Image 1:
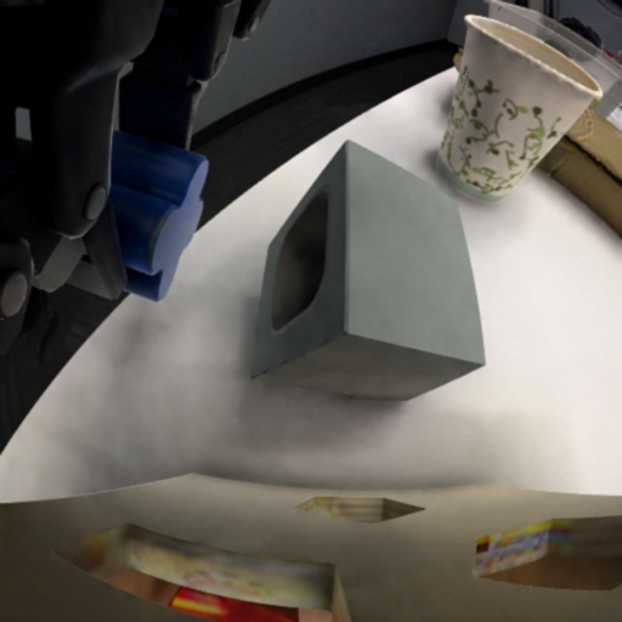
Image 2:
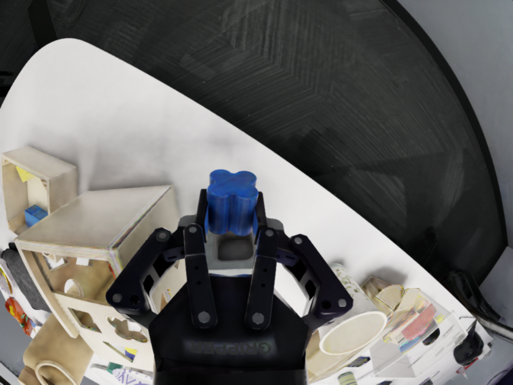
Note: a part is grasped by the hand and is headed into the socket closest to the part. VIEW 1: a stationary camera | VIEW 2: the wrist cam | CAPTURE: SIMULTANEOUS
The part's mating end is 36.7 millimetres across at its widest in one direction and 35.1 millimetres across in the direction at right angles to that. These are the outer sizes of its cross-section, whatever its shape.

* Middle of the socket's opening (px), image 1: [297, 261]
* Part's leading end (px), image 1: [181, 231]
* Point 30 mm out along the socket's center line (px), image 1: [197, 231]
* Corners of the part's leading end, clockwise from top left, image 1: [212, 144], [202, 219], [160, 311], [147, 253]
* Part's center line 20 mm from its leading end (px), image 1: [120, 211]
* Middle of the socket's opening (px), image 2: [233, 244]
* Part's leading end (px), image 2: [230, 220]
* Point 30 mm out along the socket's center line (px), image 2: [230, 225]
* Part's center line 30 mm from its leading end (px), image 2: [231, 192]
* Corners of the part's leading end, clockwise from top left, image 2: [210, 205], [250, 207], [252, 237], [206, 234]
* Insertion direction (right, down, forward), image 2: [0.01, 0.71, 0.70]
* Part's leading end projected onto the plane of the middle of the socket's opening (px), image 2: [233, 242]
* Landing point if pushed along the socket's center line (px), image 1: [294, 264]
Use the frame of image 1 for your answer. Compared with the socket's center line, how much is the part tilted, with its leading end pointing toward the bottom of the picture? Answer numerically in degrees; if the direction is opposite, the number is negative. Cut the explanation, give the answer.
3
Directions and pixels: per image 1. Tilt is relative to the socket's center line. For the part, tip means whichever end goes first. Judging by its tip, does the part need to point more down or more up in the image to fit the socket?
up
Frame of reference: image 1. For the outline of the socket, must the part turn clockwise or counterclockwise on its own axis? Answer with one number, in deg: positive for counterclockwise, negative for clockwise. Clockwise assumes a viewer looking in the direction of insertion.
1
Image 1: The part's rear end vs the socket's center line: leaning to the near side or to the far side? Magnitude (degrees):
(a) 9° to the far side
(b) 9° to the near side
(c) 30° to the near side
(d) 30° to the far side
a
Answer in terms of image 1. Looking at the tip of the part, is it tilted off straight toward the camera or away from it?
Toward
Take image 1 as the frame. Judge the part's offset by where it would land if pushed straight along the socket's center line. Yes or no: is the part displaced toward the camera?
No
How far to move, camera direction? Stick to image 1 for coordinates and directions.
1.8 mm toward the camera.
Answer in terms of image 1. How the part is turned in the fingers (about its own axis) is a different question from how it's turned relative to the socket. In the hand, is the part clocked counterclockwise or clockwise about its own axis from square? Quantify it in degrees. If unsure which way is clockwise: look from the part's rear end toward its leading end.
Clockwise, 1°
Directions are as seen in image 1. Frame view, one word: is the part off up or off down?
down
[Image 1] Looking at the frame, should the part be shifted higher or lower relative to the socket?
Higher
